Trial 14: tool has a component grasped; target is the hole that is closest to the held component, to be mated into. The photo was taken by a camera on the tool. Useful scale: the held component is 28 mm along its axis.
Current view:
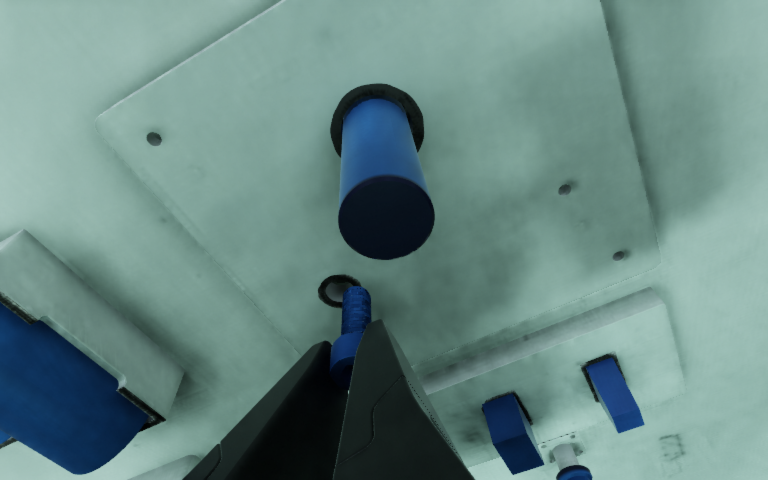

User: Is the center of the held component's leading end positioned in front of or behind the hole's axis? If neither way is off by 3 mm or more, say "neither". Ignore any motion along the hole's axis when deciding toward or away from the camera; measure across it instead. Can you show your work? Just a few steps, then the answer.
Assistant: Leading end at [356, 296], hole at [340, 292]
Gap along the axis ≈ 4.6 mm
Pushed straight in, it lands at [356, 286]
Its miss has a component of 5.4 px toward the viewer
Scale that way ≈ 2.7 px/mm
Offset = 5.4 / 2.7 = 2.0 mm
Answer: neither
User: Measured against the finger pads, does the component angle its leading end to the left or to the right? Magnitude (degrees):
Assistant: 0°
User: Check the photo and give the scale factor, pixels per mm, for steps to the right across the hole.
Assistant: 3.4
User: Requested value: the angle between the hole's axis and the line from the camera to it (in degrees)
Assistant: 39°
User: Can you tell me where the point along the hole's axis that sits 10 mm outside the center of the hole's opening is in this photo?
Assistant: [339, 315]
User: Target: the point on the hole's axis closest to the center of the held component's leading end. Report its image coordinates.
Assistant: [340, 302]
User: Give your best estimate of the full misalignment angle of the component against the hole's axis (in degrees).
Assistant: 1°
